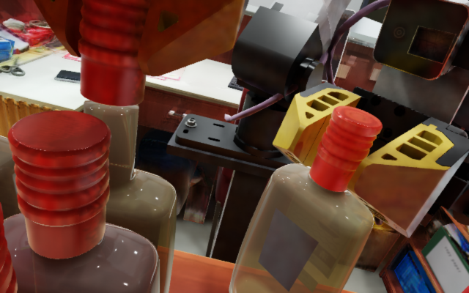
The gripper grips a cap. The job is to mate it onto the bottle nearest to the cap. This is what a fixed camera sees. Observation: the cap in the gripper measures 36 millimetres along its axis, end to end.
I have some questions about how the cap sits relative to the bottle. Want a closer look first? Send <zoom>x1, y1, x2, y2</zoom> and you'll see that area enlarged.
<zoom>0, 0, 180, 180</zoom>
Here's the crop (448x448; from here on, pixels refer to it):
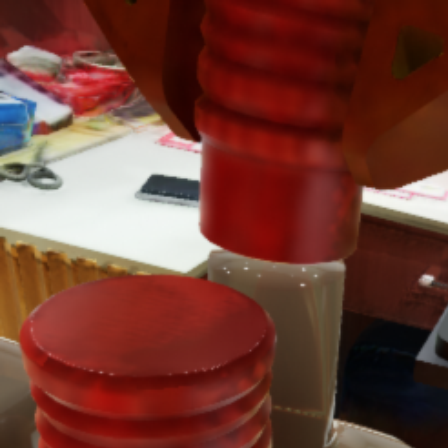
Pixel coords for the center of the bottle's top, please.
(278, 261)
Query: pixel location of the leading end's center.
(280, 239)
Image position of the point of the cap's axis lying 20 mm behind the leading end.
(291, 95)
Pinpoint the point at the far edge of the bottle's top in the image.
(279, 235)
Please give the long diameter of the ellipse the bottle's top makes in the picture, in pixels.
138
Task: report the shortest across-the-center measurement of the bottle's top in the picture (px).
55
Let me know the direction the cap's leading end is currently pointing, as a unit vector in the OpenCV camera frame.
[-0.24, 0.88, 0.41]
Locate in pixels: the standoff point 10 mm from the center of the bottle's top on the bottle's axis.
(280, 195)
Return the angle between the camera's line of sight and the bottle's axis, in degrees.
65
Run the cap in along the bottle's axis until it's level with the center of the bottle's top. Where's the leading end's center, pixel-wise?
(279, 262)
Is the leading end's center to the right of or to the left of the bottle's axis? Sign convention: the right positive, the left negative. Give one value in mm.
0.1
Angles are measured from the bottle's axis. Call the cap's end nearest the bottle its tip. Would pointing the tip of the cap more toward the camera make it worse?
Yes
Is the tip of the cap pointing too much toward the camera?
Yes
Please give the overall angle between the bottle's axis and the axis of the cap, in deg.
5
